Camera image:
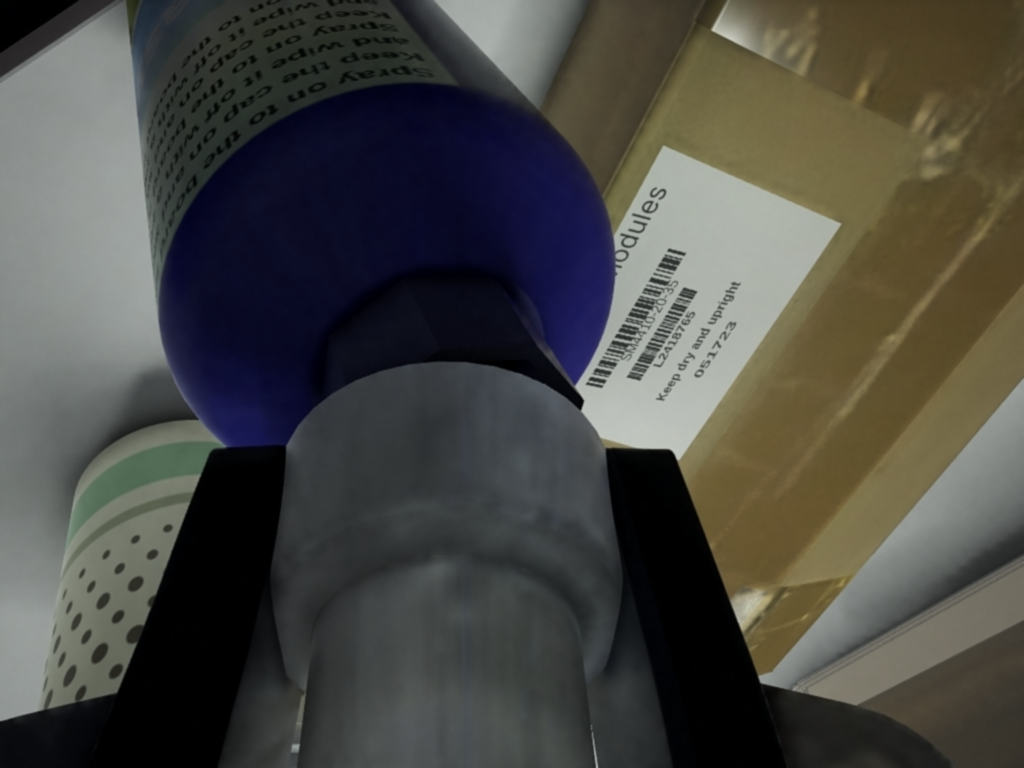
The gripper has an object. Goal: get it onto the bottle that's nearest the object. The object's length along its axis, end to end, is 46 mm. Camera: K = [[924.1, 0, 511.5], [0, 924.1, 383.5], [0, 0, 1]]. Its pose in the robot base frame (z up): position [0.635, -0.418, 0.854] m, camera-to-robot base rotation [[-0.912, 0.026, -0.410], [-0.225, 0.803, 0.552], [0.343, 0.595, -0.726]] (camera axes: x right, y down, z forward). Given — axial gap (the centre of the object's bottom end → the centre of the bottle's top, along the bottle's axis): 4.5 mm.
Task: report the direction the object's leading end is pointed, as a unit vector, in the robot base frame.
[-0.28, -0.06, -0.96]
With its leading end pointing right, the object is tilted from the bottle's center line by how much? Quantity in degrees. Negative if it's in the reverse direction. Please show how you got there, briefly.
Leading end at (447, 489)
20 mm back along its center line: (447, 689)
If it were straight, that would be at (527, 677)
The difference has a component of 77.4 px left
At about 14.09 px/mm, that's 77.4 / 14.09 = 5.5 mm
Its tail end leans asin(5.5 / 20) = 16° that way, so its leading end points right
So: 16
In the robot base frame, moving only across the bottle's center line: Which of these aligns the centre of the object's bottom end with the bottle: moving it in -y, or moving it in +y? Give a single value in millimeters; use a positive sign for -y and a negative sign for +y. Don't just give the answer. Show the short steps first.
Move right ≈ 3.3 mm, along [-0.87, -0.49, 0.00]
Move away from the camera ≈ 0.6 mm, along [-0.49, 0.87, 0.00]
y: 3.3 × -0.49 + 0.6 × 0.87 = -1.1 mm
So: 1.1
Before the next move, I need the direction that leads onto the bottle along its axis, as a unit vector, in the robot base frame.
[0.00, 0.00, -1.00]
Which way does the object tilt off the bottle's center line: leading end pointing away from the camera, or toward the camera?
Away
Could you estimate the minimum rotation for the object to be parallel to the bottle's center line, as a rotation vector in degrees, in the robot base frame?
[3, -16, 0]
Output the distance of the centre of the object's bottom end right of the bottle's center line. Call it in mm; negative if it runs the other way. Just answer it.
-3.3
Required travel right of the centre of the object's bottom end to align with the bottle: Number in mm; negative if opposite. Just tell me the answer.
3.3
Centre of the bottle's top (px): (467, 445)
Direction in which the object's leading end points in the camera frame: [-0.06, -0.62, 0.78]
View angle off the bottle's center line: 46°
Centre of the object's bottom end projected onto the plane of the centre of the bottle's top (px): (432, 456)
